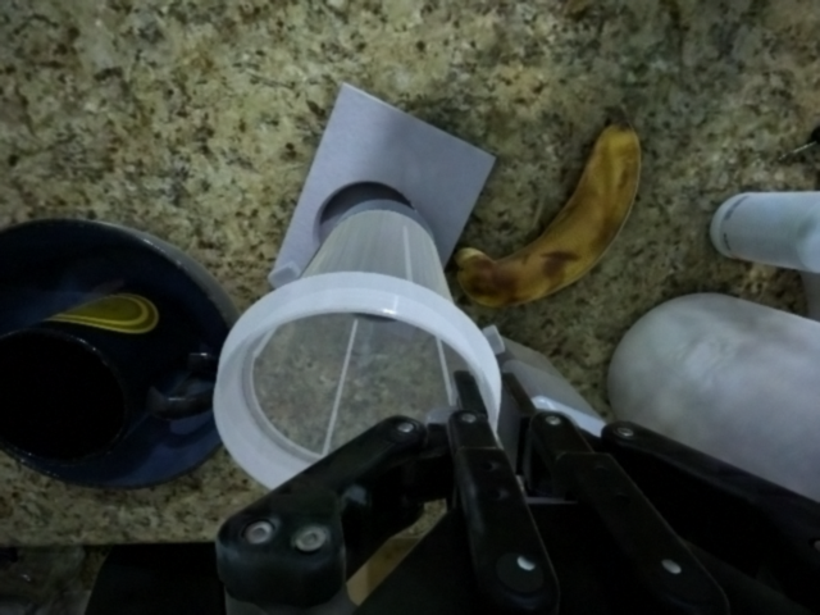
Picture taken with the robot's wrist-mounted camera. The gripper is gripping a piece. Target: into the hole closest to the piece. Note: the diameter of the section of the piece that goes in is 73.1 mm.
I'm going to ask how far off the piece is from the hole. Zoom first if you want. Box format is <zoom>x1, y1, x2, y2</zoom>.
<zoom>170, 60, 560, 450</zoom>
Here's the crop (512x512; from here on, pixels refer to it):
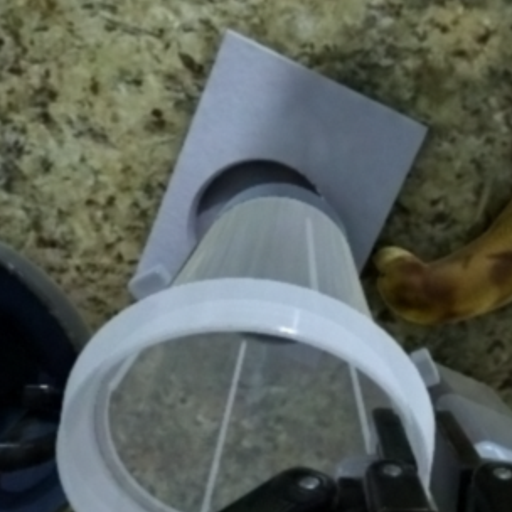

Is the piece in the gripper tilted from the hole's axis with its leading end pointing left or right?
Right

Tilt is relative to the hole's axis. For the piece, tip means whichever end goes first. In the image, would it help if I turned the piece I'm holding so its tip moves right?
No

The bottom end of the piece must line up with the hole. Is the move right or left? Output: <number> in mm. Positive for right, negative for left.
-10.2

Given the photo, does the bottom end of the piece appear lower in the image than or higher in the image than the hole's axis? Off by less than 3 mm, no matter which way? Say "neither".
Lower

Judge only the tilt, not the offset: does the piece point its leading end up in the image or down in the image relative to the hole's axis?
Up

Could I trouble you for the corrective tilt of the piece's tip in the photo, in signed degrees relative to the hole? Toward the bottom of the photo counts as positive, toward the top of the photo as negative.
+16°
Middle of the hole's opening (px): [259, 233]
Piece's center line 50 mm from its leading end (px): [272, 295]
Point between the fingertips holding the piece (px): [409, 440]
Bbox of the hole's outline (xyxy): [187, 158, 332, 304]
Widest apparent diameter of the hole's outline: 147 px
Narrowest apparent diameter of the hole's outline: 143 px
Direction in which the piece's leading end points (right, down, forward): [0.00, -0.50, 0.87]

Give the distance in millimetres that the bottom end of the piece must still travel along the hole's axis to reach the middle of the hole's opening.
Can't tell exactly from nearly end-on: about 0 to 17 mm. A side view would help.
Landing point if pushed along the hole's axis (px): [279, 247]
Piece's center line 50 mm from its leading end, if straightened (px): [276, 264]
